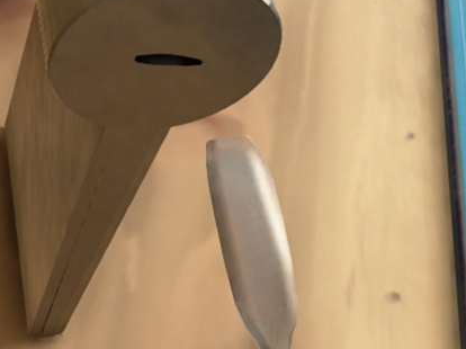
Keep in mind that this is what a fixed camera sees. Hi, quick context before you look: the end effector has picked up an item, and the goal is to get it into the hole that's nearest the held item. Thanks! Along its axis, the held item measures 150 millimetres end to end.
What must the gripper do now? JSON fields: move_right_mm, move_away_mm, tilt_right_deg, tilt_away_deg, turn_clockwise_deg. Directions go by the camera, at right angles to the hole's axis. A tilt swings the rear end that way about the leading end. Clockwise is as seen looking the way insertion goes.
{"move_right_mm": -4.5, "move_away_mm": 1.9, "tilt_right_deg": 0, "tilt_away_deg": 0, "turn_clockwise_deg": 0}
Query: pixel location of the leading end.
(229, 137)
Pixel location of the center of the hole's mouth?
(169, 59)
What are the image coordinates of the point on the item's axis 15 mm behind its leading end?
(259, 249)
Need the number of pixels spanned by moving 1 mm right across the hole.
8.1
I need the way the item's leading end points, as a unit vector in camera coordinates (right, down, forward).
[-0.29, -0.74, 0.60]
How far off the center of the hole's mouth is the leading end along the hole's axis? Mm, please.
14.9 mm
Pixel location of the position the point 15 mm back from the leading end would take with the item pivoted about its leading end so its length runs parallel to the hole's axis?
(260, 249)
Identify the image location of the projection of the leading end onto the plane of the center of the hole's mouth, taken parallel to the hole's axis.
(202, 41)
